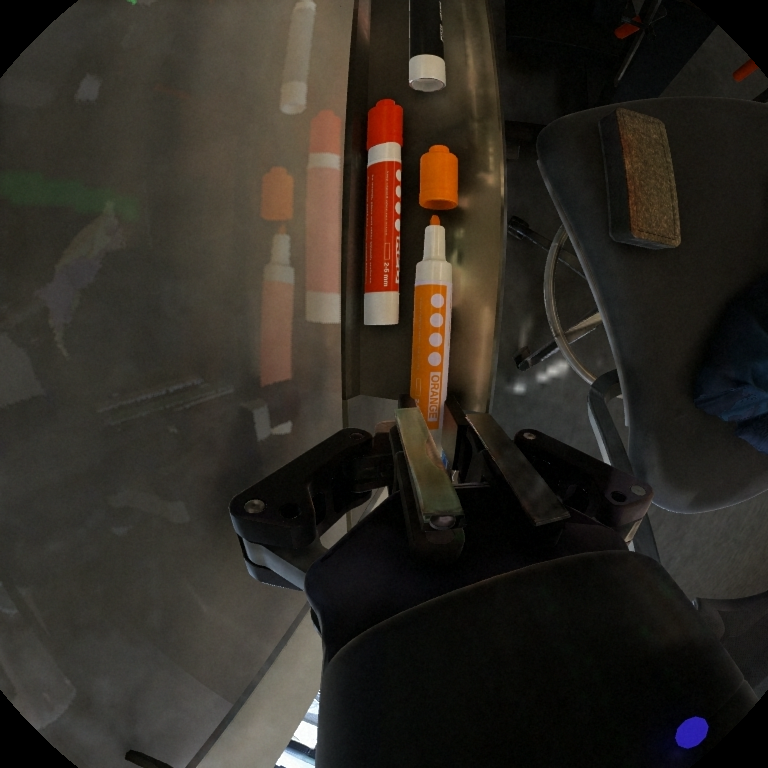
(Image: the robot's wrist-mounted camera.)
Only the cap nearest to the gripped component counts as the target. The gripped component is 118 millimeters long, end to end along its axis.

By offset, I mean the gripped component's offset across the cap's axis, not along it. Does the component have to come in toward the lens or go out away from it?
in
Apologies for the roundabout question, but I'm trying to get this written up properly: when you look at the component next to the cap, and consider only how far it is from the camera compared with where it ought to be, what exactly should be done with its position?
Move it closer to the camera
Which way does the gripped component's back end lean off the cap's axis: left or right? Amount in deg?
Right, 1°
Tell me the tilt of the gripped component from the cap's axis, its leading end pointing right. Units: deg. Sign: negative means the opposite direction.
-1
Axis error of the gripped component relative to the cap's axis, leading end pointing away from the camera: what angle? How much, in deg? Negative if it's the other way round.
6
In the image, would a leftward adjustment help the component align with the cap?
No
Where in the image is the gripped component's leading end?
(435, 215)
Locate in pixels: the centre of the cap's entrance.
(438, 204)
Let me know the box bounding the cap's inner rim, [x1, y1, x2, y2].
[423, 200, 453, 208]
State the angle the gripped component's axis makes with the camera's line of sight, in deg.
68°
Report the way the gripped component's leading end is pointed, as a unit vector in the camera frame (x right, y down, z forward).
[0.03, -0.99, -0.12]
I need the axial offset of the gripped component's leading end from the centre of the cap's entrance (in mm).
4.5 mm
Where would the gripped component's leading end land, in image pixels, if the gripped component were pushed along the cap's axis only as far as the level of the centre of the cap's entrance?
(435, 207)
